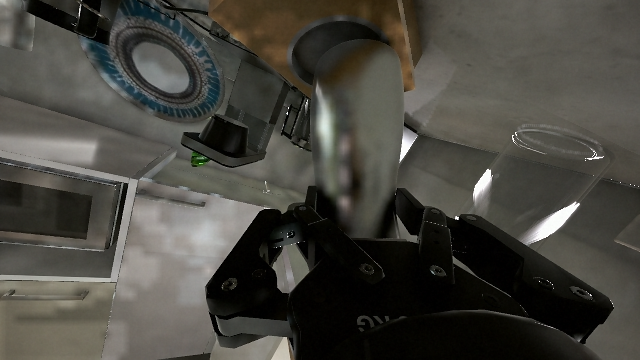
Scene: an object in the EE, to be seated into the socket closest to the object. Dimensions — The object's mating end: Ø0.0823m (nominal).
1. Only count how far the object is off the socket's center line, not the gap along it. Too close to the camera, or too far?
Too far.
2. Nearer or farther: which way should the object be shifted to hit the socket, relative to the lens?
Nearer
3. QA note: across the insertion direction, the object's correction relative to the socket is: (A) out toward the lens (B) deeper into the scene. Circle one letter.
A
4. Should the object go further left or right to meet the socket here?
left
